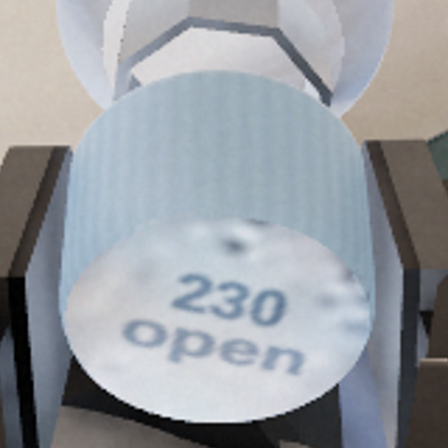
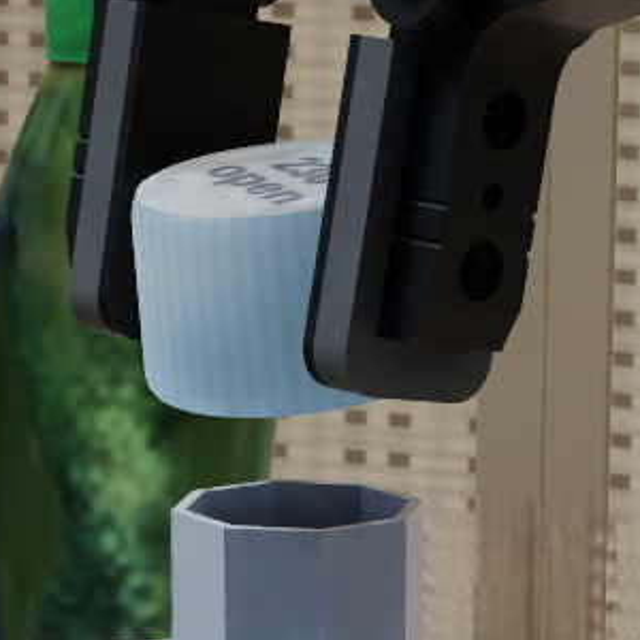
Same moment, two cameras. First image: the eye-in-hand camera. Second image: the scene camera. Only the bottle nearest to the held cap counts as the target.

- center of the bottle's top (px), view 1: (219, 118)
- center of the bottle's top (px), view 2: (297, 504)
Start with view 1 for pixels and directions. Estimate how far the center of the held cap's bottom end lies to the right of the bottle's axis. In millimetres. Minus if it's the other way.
0
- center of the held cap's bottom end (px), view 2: (299, 370)
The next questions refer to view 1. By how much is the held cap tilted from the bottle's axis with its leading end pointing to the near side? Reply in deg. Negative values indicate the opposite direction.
9
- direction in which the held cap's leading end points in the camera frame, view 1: [0.01, -0.58, 0.81]
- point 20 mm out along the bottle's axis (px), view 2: (297, 328)
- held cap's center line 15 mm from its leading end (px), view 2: (284, 240)
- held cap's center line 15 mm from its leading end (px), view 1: (217, 277)
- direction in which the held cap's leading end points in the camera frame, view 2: [0.09, 0.95, 0.31]
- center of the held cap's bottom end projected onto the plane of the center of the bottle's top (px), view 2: (299, 505)
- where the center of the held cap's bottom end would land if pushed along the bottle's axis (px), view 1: (221, 118)
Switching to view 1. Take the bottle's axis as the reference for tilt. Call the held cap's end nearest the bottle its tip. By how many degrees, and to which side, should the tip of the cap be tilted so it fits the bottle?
2° to the right
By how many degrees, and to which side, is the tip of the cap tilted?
2° to the left
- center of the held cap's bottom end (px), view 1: (217, 184)
